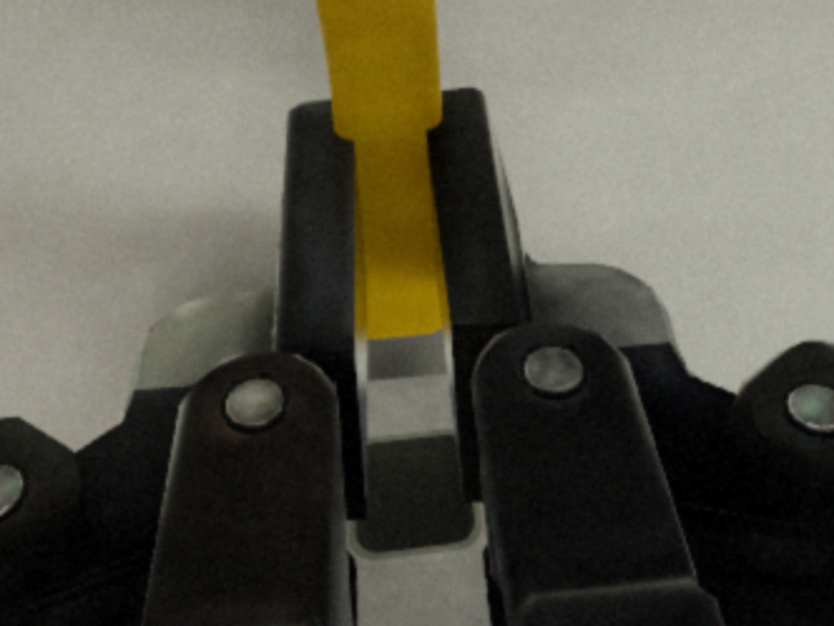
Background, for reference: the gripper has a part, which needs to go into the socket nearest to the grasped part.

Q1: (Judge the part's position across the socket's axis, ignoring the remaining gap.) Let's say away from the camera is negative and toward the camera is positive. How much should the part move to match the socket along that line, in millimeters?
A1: +6 mm

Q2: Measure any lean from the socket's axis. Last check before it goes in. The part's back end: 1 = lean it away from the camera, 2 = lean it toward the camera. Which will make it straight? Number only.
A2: 1

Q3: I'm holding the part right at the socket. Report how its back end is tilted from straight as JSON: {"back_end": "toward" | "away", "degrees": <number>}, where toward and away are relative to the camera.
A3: {"back_end": "toward", "degrees": 3}
